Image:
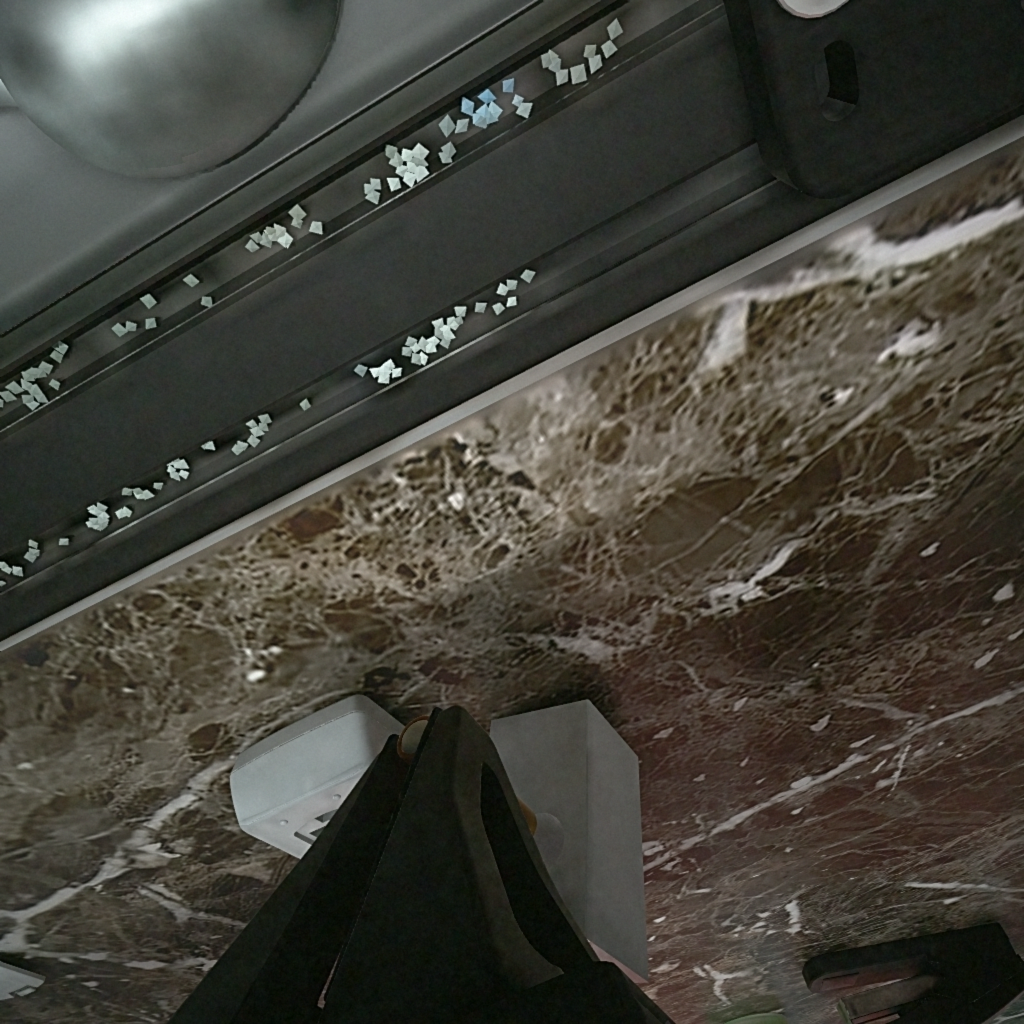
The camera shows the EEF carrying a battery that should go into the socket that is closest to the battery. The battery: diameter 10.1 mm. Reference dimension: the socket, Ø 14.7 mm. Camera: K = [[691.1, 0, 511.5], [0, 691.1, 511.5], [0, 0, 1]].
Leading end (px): (521, 830)
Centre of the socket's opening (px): (538, 842)
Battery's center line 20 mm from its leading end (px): (477, 790)
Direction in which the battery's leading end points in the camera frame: [0.51, 0.69, 0.52]
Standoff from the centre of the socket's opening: 13.7 mm
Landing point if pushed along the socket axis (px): (548, 852)
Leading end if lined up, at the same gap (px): (511, 820)
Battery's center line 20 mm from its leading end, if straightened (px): (477, 795)
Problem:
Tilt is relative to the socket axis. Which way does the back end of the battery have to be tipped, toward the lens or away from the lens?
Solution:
Toward the lens
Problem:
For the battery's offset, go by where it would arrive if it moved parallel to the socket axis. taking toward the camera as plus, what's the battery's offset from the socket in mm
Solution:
+4.2 mm
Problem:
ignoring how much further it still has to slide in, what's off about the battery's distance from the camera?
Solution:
it's too close
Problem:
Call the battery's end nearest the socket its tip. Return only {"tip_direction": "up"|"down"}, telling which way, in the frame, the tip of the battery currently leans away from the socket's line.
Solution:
{"tip_direction": "down"}
